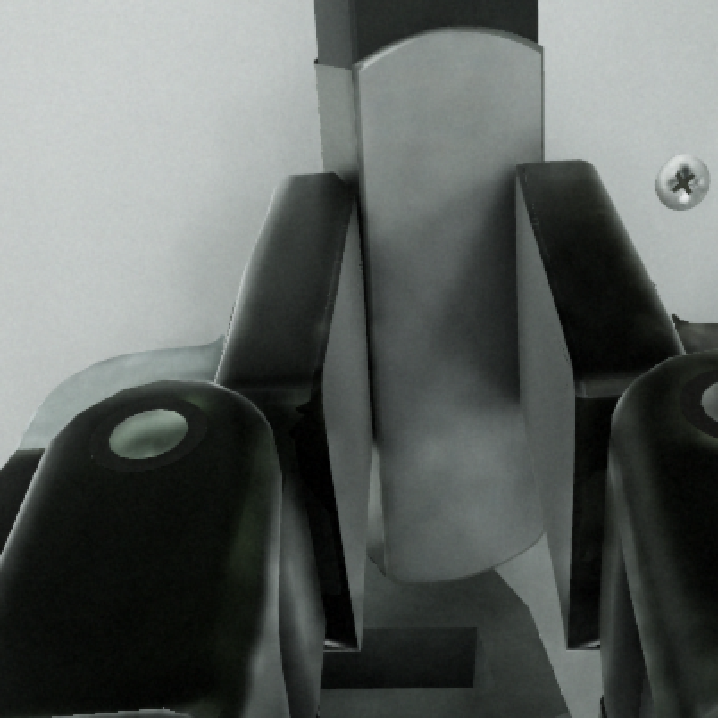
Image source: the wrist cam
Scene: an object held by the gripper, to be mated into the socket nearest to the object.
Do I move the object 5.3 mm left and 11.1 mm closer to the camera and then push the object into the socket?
Not yet. Tilt the object's tail end 5.3° right and 3.9° farther from the camera, pivoting on its leading end. Roll it 19.8° clockwise, as seen from its tail end. Then make that move, and slide it straight in.
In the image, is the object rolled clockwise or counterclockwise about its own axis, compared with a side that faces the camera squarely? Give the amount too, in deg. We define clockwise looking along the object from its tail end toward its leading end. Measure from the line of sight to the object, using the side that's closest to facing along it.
25.9° counterclockwise
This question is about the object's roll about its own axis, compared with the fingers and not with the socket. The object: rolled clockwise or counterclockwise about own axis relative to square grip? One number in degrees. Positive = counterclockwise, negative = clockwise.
26.0
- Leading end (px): (449, 557)
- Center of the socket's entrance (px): (388, 656)
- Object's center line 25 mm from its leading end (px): (439, 319)
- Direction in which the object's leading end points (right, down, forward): [0.06, 0.93, 0.36]
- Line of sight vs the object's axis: 58.6°
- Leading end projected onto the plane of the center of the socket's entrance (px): (447, 598)
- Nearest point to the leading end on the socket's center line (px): (390, 611)
